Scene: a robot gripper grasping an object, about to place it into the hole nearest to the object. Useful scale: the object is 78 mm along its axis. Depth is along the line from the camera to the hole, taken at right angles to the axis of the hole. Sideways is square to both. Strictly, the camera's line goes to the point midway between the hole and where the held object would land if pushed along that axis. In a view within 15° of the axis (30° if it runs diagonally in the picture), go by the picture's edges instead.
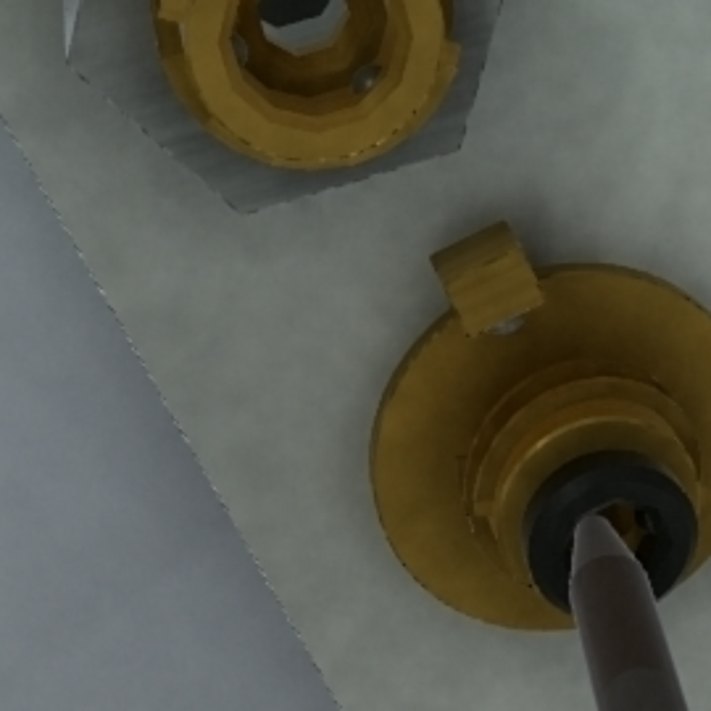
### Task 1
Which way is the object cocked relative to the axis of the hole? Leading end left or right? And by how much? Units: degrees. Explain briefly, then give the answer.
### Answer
Leading end at (592, 528)
20 mm back along its center line: (624, 645)
If it were straight, that would be at (645, 632)
The difference has a component of 24.2 px left
At about 11.04 px/mm, that's 24.2 / 11.04 = 2.2 mm
Its rear end leans asin(2.2 / 20) = 6° that way, so its leading end points right
Final answer: right, 6°
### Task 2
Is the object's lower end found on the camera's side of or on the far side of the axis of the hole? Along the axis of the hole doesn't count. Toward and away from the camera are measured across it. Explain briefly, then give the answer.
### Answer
Leading end at (592, 528), hole at (616, 549)
Gap along the axis ≈ 2.6 mm
Pushed straight in, it lands at (586, 516)
Its miss has a component of 43.5 px towards the camera
Scale that way ≈ 8.44 px/mm
Offset = 43.5 / 8.44 = 5.2 mm
Final answer: camera's side
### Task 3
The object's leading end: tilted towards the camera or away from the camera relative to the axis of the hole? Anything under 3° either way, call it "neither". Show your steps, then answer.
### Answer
Leading end at (592, 528)
20 mm back along its center line: (624, 645)
If it were straight, that would be at (645, 632)
The difference has a component of 2.3 px away from the camera
At about 9.15 px/mm, that's 2.3 / 9.15 = 0.3 mm
Its rear end leans asin(0.3 / 20) = 1° that way, so its leading end points towards the camera
Final answer: neither
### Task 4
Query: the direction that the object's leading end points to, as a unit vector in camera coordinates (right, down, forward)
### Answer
[-0.14, -0.42, 0.90]
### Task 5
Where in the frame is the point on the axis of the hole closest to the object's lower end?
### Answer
(623, 561)
